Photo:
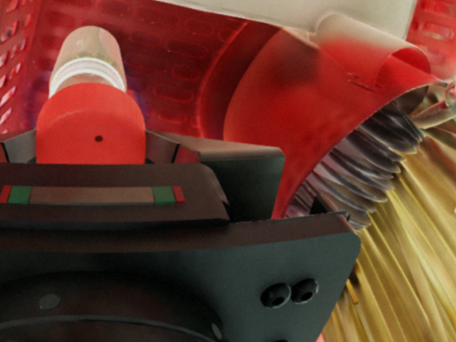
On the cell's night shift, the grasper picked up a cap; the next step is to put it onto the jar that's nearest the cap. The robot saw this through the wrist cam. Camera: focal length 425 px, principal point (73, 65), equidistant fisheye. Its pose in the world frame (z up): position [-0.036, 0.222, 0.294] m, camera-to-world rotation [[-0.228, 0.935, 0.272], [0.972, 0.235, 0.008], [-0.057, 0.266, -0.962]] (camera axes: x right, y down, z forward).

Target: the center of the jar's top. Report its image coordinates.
(86, 105)
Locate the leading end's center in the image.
(90, 128)
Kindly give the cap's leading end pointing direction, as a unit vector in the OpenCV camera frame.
[0.04, -0.46, 0.89]
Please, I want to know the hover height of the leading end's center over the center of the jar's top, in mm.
26.7 mm
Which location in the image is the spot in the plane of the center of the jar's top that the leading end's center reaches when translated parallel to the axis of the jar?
(91, 105)
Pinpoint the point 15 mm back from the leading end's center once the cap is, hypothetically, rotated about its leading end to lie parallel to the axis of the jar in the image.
(89, 145)
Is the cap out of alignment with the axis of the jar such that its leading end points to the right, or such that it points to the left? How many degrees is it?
left, 2°
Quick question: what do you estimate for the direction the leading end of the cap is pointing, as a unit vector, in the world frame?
[-0.20, -0.07, -0.98]
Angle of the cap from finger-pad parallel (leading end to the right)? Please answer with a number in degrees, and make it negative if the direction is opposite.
0
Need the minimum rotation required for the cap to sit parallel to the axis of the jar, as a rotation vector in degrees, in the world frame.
[4, -11, 0]
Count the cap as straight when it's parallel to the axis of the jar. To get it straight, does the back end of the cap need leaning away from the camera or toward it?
Toward the camera
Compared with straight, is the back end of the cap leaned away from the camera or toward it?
Away from the camera
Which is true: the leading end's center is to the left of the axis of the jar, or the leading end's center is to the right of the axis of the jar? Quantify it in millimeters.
right, 2.5 mm
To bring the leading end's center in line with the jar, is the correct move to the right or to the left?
left
